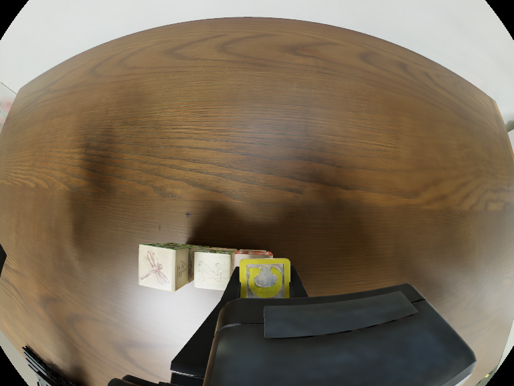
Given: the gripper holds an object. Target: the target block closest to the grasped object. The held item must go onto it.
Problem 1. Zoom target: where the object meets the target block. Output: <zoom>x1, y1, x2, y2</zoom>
<zoom>200, 210, 310, 320</zoom>
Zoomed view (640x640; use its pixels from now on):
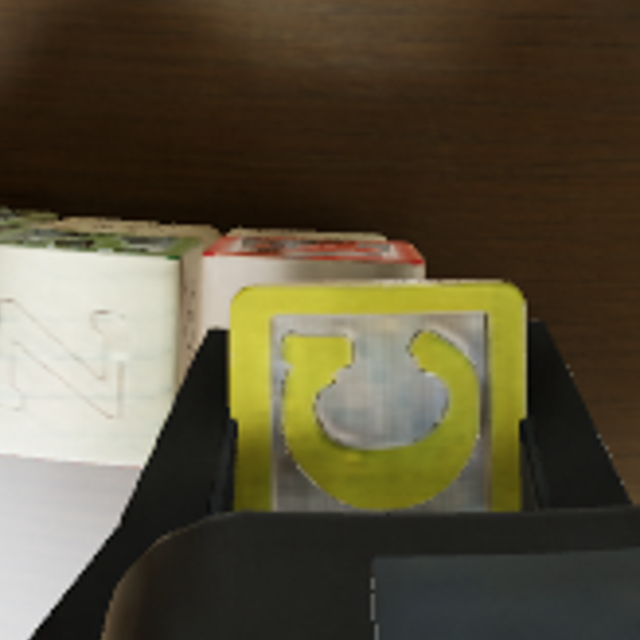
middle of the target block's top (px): [308, 367]
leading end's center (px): [368, 398]
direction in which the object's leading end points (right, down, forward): [-0.01, 0.30, 0.95]
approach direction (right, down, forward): [0.00, 0.20, 0.98]
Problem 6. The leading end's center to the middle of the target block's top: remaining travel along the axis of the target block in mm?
Hard to tell from nearly end-on: about 7 to 25 mm. A look from the side would help.
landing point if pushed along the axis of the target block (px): [366, 382]
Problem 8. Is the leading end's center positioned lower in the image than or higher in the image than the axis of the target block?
lower
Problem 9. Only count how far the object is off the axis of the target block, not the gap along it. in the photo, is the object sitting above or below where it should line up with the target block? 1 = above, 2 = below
2
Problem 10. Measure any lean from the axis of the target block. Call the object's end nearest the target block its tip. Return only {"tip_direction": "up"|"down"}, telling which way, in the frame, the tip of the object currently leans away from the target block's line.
{"tip_direction": "down"}
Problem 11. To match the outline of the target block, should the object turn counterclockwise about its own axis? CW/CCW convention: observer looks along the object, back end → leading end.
no
